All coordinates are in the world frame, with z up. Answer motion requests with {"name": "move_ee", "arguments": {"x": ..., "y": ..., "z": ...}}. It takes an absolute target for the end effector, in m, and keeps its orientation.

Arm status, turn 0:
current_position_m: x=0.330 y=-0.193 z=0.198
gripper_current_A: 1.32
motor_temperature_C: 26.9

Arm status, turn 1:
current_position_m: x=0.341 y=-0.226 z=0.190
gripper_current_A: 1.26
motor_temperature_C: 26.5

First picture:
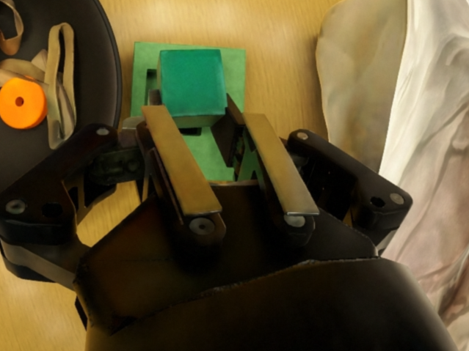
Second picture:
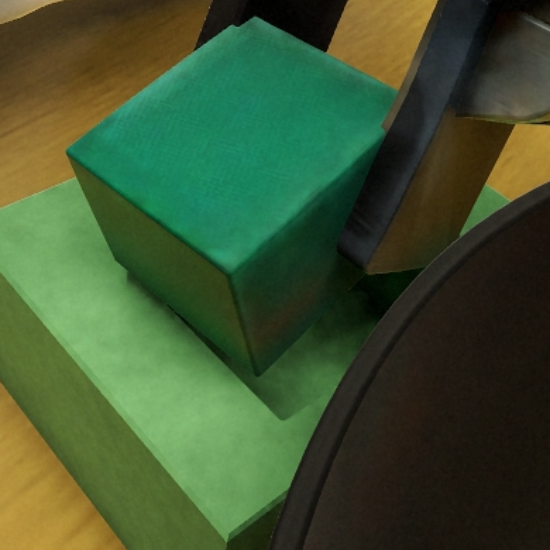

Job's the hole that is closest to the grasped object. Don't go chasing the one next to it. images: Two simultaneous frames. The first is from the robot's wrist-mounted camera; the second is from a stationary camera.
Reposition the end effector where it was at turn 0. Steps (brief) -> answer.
Now at x=0.341 y=-0.226 z=0.190
Move by x=-0.011 y=0.033 z=0.008
x: 0.341 - 0.011 = 0.330
y: -0.226 + 0.033 = -0.193
z: 0.190 + 0.008 = 0.198
Answer: {"name": "move_ee", "arguments": {"x": 0.330, "y": -0.193, "z": 0.198}}

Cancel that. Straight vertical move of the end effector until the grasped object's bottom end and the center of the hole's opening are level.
{"name": "move_ee", "arguments": {"x": 0.341, "y": -0.226, "z": 0.183}}
